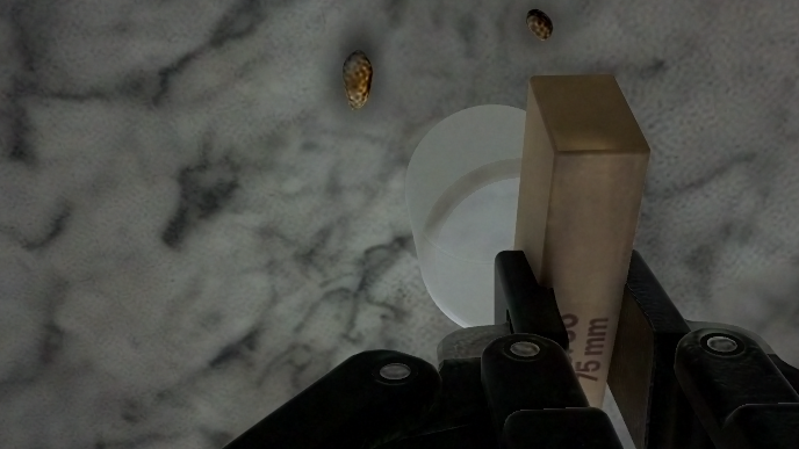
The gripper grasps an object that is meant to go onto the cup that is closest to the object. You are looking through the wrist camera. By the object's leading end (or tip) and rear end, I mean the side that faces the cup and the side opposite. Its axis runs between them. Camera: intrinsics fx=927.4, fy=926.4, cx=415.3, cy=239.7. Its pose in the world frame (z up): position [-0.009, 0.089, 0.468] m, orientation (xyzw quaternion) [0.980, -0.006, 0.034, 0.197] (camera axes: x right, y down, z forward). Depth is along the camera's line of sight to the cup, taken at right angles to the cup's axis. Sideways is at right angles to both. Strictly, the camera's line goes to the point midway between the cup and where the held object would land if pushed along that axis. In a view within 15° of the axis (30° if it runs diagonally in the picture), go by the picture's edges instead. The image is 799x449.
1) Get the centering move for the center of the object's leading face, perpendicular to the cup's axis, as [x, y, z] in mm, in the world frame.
[-0.7, -14.0, 0.0]

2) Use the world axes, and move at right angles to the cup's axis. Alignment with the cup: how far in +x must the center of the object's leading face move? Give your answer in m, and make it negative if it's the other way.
-0.0007

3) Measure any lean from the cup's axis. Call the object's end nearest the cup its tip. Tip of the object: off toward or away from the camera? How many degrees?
Toward, 13°

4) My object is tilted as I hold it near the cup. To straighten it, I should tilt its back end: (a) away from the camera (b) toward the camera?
b

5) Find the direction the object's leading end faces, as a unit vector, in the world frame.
[0.00, 0.25, -0.97]

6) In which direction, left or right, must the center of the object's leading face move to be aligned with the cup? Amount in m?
Left, 0.0066 m

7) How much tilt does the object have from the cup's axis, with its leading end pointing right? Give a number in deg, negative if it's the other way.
+6

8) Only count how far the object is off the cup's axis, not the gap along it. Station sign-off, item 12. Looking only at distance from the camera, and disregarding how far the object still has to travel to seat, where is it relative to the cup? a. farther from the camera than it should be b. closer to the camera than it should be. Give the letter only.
b

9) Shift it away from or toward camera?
Away
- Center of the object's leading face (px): [550, 248]
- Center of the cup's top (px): [519, 257]
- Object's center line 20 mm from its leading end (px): [570, 318]
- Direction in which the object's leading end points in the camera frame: [-0.06, -0.60, 0.80]

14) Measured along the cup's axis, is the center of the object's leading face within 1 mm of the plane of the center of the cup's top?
No
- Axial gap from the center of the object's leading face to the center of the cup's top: 0.0276 m
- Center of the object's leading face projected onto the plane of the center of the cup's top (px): [524, 199]
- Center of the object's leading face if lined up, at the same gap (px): [542, 313]
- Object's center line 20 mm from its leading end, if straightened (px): [573, 294]
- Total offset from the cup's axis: 0.0140 m
